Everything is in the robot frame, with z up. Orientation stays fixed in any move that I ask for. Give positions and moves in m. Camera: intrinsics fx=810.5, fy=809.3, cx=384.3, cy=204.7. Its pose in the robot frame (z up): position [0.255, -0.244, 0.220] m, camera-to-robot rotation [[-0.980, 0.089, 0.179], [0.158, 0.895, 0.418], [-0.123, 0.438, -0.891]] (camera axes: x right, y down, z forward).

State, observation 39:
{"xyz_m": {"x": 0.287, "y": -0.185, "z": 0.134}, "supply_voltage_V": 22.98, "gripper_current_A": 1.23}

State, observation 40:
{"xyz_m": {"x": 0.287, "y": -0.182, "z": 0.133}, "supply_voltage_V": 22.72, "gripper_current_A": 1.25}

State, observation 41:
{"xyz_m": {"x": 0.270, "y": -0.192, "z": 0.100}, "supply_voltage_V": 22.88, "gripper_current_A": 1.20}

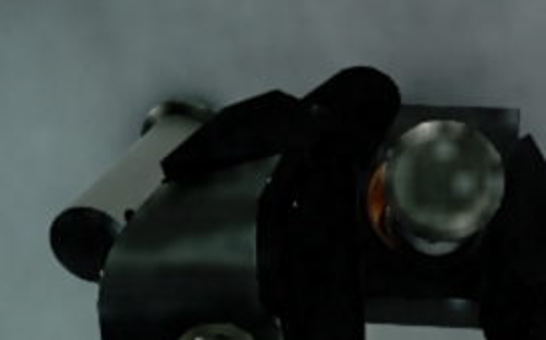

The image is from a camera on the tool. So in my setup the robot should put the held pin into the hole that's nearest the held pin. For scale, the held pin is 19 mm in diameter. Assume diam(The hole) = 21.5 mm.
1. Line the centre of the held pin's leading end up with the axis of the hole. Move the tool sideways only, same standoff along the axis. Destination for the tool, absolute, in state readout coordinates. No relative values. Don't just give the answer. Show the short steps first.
Now at {"x": 0.270, "y": -0.192, "z": 0.100}
Move by {"x": 0.001, "y": -0.004, "z": -0.003}
x: 0.270 + 0.001 = 0.271
y: -0.192 - 0.004 = -0.196
z: 0.100 - 0.003 = 0.097
=> {"x": 0.271, "y": -0.196, "z": 0.097}
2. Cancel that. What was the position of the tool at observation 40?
{"x": 0.287, "y": -0.182, "z": 0.133}
